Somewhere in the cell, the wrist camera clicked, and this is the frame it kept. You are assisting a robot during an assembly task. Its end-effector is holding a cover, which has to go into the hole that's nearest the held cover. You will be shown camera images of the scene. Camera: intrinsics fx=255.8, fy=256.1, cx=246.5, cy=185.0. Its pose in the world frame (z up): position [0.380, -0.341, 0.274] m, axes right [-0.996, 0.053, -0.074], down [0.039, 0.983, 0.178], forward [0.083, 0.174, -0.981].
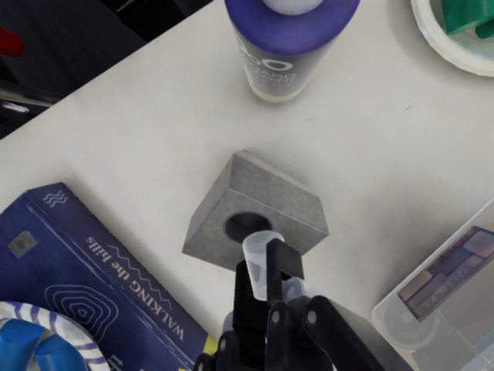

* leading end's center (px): [263, 242]
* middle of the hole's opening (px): [248, 229]
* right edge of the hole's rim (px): [272, 229]
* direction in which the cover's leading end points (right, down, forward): [-0.09, -0.70, 0.71]
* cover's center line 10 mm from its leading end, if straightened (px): [263, 256]
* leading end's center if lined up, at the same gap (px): [248, 233]
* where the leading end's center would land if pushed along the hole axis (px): [263, 238]
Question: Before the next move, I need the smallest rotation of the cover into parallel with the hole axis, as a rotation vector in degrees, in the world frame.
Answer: [5, 6, -3]
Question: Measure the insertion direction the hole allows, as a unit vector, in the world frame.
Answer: [0.00, -0.49, -0.87]
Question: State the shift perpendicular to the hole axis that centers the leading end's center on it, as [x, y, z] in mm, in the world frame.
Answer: [8.5, -8.0, 4.5]
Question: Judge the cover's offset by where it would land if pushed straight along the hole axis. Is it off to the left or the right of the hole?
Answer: right
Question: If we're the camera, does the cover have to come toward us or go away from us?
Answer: toward us
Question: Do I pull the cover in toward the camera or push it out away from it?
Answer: Pull it in toward the camera, 8.5 mm.
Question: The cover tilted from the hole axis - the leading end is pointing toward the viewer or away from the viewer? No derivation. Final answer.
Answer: toward
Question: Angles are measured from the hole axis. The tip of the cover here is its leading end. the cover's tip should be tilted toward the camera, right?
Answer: no
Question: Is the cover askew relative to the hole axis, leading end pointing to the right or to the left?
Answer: left
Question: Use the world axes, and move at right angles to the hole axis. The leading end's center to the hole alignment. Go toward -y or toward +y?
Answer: -y
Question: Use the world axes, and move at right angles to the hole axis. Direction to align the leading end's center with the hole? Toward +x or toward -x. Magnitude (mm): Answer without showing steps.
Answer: 8.5 mm +x
